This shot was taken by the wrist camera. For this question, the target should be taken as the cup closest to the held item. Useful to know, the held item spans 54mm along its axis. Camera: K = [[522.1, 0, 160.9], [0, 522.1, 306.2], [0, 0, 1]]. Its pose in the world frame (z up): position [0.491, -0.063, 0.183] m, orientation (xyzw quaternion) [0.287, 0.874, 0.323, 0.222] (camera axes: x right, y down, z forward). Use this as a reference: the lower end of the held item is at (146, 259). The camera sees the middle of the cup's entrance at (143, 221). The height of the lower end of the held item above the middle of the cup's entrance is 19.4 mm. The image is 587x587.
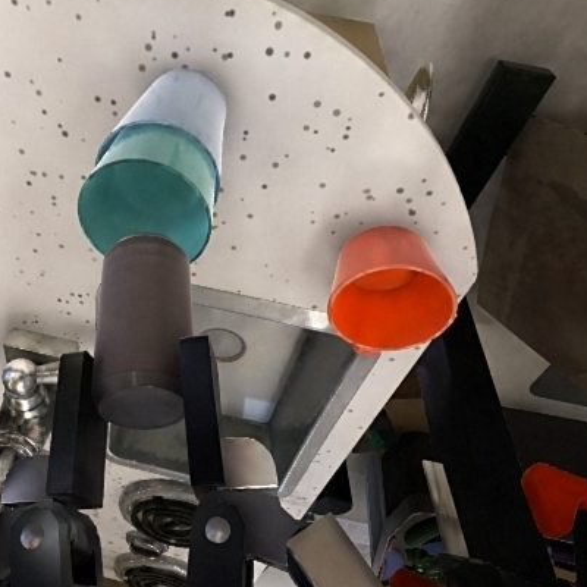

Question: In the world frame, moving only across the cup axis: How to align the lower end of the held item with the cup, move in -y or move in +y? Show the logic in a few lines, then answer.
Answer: Move right ≈ -5.5 mm, along [-0.52, 0.85, 0.00]
Move away from the camera ≈ 1.2 mm, along [0.85, 0.52, 0.00]
y: -5.5 × 0.85 + 1.2 × 0.52 = -4.1 mm
Final answer: -y

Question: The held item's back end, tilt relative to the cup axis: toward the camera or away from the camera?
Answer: Away

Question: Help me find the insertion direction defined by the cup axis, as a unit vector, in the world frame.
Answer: [0.00, 0.00, -1.00]

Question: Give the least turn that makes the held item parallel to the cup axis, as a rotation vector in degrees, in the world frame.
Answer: [12, 5, 0]

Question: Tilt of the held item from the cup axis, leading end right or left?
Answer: Left
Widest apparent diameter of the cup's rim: 131 px
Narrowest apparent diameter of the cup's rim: 103 px
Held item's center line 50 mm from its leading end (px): (143, 396)
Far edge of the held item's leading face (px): (136, 283)
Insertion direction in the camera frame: [0.20, -0.69, 0.69]
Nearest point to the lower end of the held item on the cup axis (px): (129, 255)
